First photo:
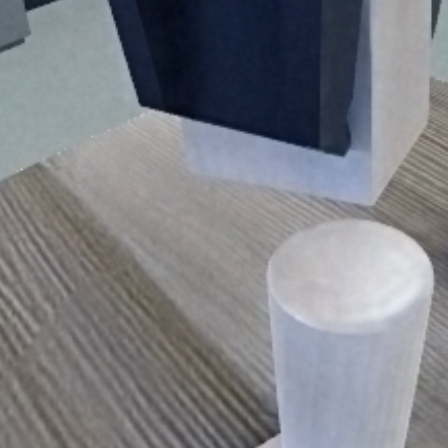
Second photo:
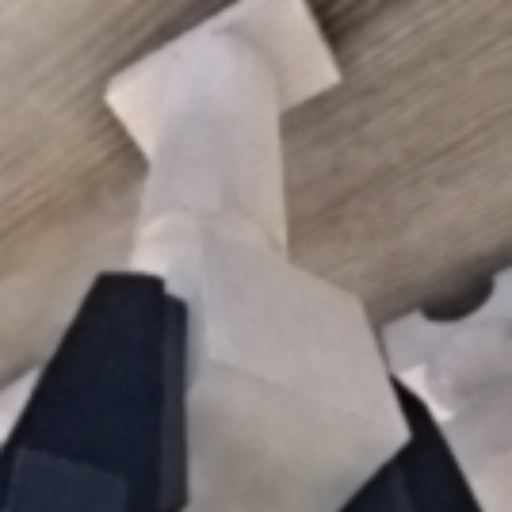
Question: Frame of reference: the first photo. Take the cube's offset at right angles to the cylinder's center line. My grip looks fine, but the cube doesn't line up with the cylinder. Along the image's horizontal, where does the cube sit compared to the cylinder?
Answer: To the left of it.
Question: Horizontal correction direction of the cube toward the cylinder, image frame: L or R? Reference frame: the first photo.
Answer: R
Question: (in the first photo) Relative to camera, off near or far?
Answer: Far
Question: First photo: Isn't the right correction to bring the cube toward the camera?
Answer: Yes
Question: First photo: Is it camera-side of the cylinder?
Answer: No.
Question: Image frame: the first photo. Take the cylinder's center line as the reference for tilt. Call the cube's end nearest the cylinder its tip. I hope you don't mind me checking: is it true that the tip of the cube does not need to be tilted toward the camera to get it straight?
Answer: Yes
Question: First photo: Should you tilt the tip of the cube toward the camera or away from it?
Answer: away
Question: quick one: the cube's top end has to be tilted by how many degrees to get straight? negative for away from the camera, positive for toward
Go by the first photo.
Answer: +5°
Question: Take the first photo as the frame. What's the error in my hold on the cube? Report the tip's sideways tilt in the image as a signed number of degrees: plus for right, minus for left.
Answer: 2°
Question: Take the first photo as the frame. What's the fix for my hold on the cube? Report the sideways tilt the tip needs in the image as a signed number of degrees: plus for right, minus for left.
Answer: -2°
